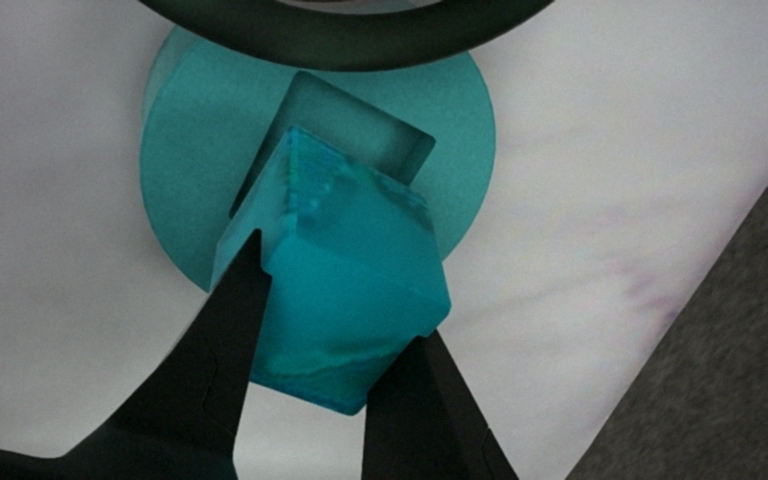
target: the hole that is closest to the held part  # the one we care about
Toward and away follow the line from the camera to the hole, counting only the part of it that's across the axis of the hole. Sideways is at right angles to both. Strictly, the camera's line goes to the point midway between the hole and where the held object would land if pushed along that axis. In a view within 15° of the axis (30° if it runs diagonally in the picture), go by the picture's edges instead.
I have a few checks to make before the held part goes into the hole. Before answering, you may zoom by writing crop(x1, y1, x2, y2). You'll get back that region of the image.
crop(110, 0, 550, 440)
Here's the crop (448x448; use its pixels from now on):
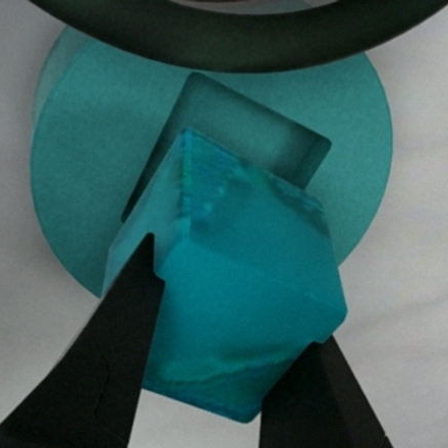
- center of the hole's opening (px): (226, 180)
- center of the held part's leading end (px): (213, 224)
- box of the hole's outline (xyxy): [113, 68, 334, 271]
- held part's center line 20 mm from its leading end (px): (217, 275)
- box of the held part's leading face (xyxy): [101, 121, 325, 307]
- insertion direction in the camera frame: [-0.30, -0.51, 0.81]
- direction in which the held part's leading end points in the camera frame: [-0.12, -0.59, 0.80]
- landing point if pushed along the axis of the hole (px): (202, 199)
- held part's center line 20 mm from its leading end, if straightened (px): (233, 268)
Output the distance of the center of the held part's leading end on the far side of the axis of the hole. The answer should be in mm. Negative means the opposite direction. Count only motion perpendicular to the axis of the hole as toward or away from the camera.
2.1
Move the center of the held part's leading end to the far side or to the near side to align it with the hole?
near side
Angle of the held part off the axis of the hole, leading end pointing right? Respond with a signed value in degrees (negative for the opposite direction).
11
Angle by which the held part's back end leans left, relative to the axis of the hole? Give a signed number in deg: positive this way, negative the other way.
11
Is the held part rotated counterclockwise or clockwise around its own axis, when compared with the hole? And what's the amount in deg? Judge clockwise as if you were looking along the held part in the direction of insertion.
clockwise, 3 deg
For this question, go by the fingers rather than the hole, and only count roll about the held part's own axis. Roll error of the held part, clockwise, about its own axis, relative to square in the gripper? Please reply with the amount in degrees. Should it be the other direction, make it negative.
2
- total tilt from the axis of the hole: 11 deg
